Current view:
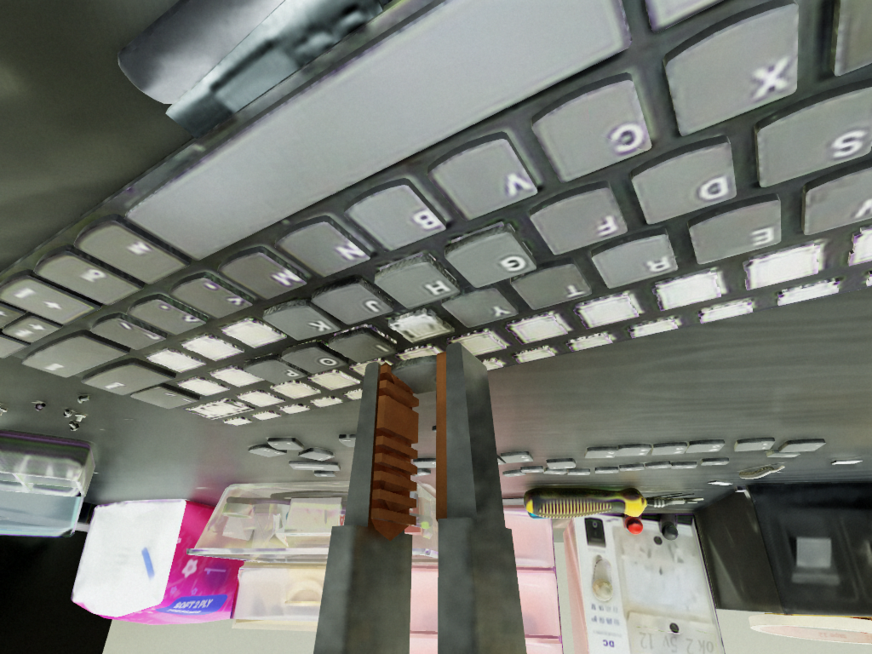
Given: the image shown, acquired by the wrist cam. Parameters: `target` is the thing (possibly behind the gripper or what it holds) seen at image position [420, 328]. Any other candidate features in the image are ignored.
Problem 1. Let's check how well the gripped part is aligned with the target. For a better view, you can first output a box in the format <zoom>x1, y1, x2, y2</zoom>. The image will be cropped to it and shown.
<zoom>380, 270, 510, 400</zoom>
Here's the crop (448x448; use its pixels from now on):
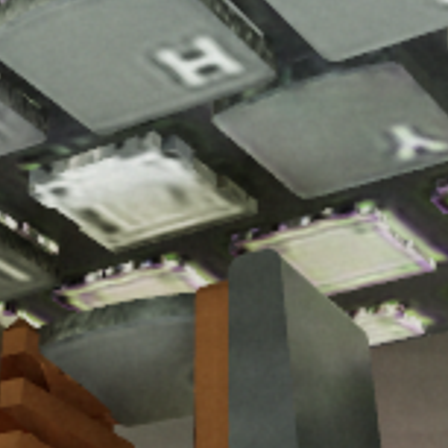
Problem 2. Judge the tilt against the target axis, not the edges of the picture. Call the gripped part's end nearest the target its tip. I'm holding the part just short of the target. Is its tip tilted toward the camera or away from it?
Away from the camera.
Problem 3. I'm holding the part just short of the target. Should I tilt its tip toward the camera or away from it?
Toward the camera.
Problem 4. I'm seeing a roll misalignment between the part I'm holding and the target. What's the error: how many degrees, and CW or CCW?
5° CW
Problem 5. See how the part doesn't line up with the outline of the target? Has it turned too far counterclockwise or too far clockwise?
clockwise
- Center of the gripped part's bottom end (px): (164, 348)
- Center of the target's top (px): (139, 200)
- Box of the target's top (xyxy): [17, 141, 257, 253]
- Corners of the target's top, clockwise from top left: (17, 186), (166, 141), (257, 214), (115, 253)
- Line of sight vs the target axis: 61°
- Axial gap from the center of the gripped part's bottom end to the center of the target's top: 12.8 mm
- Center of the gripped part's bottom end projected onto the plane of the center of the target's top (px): (168, 199)
